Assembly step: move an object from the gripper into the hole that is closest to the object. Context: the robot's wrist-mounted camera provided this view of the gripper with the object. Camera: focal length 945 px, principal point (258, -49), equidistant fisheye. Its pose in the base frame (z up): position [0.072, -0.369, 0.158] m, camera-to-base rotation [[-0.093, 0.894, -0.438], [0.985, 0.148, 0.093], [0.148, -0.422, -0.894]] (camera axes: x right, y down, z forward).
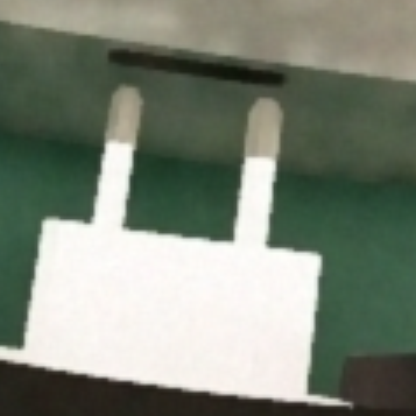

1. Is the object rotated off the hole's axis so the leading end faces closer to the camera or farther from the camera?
Closer
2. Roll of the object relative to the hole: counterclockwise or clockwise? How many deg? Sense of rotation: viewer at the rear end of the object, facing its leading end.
Counterclockwise, 19.2°
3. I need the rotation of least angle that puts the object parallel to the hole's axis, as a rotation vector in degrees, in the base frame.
[0, -6, 1]
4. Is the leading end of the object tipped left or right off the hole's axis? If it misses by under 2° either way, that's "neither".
neither
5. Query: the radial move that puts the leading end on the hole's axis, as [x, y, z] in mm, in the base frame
[0.0, -0.4, -0.1]
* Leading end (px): (196, 93)
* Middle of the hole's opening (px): (196, 68)
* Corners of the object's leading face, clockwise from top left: (111, 82), (278, 97), (283, 104), (121, 90)
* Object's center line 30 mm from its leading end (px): (163, 339)
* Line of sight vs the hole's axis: 71.5°
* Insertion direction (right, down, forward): [0.09, -0.89, 0.44]
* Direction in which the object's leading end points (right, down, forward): [0.12, -0.93, 0.34]
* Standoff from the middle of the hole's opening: 3.3 mm
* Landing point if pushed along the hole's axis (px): (199, 68)
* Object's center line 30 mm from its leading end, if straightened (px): (167, 340)
